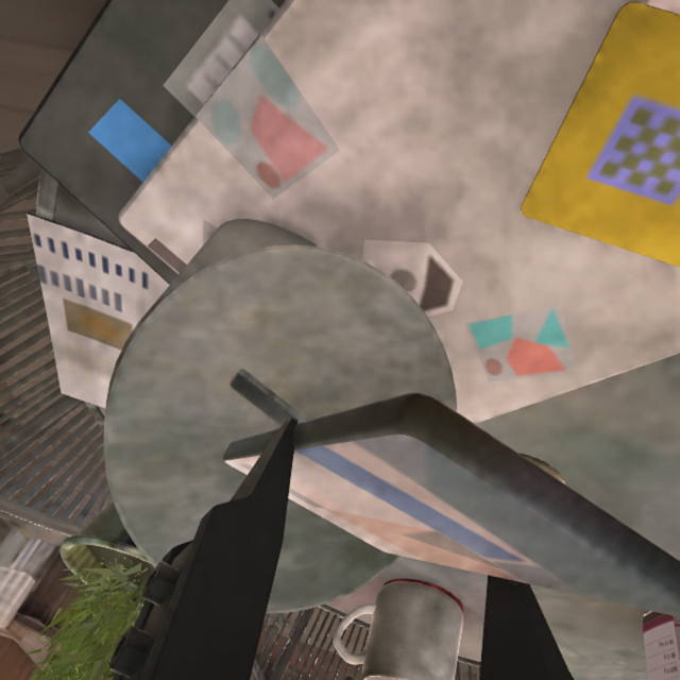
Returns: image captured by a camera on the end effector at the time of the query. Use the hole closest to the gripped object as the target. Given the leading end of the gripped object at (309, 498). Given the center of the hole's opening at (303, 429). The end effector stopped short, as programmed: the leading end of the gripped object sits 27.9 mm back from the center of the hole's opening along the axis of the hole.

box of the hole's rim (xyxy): [227, 367, 371, 486]
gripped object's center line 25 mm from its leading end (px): (343, 501)
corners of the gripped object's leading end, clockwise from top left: (231, 442), (390, 533), (382, 552), (221, 461)
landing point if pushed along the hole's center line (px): (284, 477)
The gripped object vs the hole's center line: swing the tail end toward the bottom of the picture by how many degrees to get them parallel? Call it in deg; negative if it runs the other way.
14
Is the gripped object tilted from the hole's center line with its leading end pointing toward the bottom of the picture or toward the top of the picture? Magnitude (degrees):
14° down
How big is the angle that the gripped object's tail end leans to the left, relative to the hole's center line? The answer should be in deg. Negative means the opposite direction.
-3
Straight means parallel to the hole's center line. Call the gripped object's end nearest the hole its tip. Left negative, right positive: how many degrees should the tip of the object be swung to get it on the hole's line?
3°
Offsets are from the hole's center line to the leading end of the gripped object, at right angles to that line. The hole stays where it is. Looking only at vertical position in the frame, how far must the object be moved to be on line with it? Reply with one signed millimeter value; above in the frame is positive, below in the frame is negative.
+17 mm
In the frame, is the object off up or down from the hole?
down
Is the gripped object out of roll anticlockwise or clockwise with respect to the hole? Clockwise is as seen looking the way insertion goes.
anticlockwise
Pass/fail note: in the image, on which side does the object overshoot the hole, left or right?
Left
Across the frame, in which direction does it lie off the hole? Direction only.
left
